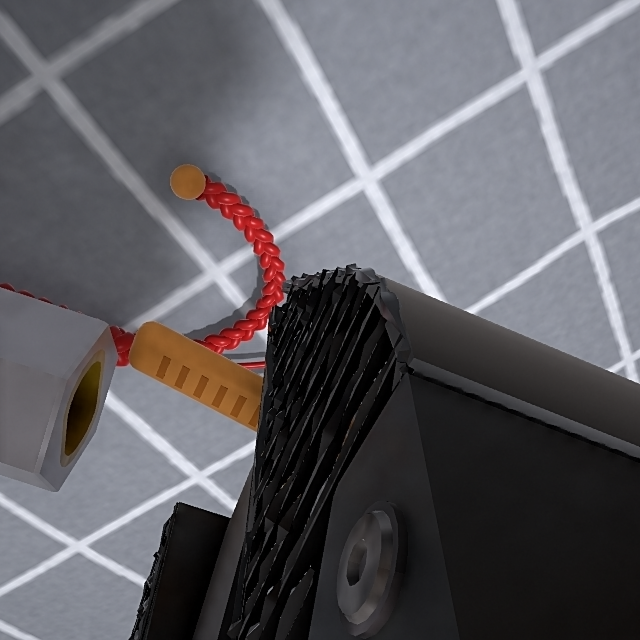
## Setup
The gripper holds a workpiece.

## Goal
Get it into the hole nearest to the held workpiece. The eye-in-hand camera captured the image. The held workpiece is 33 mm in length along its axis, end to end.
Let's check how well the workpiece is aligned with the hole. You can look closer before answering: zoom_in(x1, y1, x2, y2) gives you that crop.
zoom_in(0, 160, 390, 550)
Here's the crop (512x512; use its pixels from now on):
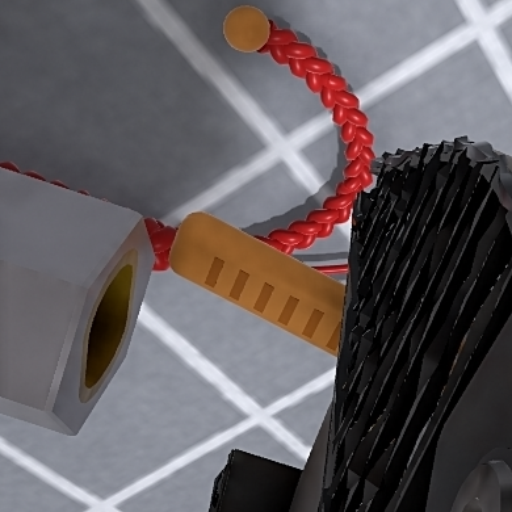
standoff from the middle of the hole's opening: 2.2 mm
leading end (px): [176, 235]
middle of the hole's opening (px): [109, 326]
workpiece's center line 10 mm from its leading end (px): [269, 284]

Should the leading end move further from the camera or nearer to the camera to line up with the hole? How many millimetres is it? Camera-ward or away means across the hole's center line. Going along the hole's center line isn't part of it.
3.2 mm nearer

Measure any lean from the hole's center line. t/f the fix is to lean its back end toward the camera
true

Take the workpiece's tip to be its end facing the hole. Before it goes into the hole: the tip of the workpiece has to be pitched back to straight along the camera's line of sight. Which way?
Away from the lens

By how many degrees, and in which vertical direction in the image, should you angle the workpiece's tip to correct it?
9° down

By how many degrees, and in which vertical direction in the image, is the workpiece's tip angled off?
9° up
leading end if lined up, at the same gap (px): [132, 334]
